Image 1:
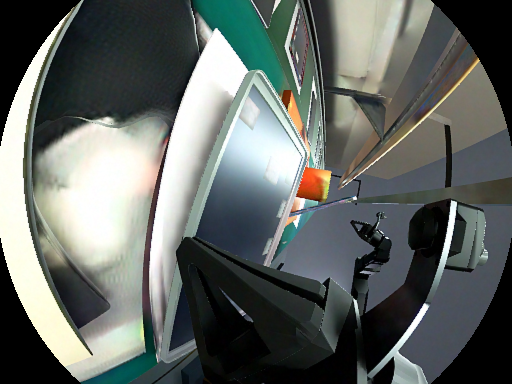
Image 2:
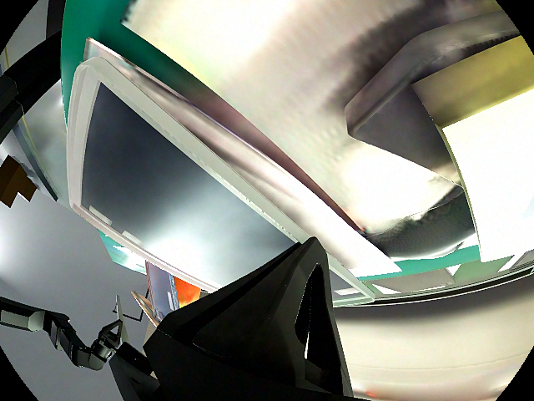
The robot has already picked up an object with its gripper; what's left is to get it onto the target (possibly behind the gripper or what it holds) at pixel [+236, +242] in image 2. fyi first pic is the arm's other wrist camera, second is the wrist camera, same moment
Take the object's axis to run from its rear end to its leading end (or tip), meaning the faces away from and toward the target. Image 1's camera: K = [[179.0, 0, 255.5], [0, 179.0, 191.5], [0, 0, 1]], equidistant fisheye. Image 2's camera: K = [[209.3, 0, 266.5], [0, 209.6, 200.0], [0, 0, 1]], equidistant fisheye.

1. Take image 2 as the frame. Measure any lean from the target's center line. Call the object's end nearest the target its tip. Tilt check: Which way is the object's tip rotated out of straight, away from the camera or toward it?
The tip is rotated 8.9° away from the camera.
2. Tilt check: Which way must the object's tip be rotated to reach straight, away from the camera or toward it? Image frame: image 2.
The tip must be rotated 8.9° toward the camera.
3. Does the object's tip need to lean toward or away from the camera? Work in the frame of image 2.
It needs to lean toward the camera.
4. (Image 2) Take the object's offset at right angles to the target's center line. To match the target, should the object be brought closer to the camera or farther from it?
Farther
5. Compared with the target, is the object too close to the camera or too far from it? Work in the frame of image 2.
Too close
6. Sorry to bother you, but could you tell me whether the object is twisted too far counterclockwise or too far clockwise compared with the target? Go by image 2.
Clockwise
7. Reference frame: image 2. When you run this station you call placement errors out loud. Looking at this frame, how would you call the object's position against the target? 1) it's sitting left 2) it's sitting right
1
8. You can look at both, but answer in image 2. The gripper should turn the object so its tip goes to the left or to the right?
So the tip goes to the left.
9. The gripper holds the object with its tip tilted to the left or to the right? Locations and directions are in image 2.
The tip is tilted to the right.
